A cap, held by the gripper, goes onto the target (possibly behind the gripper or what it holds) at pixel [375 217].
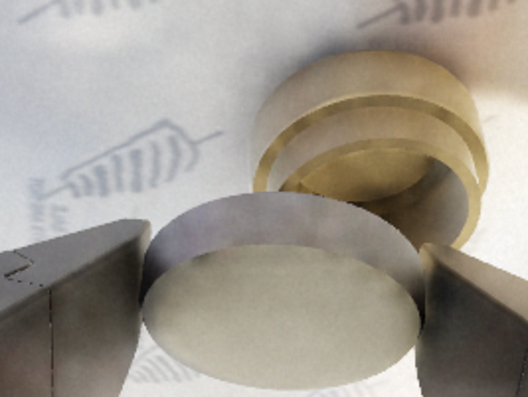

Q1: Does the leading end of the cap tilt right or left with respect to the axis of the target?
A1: right
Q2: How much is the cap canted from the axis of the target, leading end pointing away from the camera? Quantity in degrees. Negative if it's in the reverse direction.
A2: -7
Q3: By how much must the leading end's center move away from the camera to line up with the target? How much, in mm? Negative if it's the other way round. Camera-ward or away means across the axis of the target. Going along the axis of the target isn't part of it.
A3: +11
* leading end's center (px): x=284, y=276
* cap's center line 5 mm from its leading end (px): x=282, y=305
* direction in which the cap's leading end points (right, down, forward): [0.05, -0.85, 0.53]
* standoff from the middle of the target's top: 19 mm
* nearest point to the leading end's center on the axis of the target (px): x=390, y=309
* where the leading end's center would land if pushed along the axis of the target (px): x=276, y=182
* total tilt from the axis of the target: 10°
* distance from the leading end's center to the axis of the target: 18 mm
